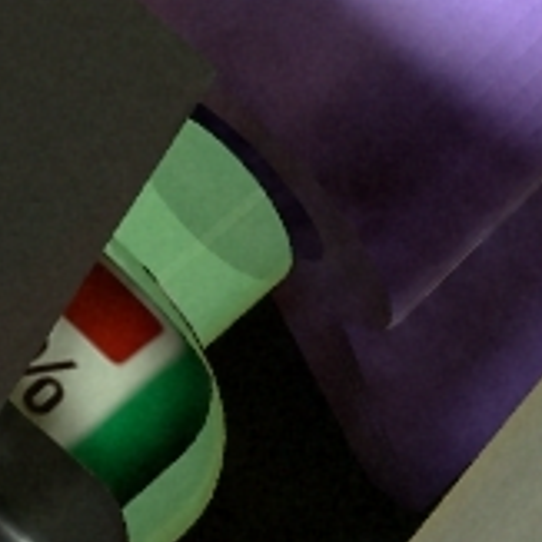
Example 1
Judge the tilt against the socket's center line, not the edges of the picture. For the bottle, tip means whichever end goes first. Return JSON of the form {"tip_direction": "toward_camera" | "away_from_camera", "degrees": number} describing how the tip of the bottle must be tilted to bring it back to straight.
{"tip_direction": "toward_camera", "degrees": 9}
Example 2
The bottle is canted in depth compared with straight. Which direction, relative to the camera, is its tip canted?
Away from the camera
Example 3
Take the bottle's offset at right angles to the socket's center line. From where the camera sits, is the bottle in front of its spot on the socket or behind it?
behind
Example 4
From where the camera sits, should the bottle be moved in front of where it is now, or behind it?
in front
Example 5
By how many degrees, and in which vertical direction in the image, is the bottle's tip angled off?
2° down
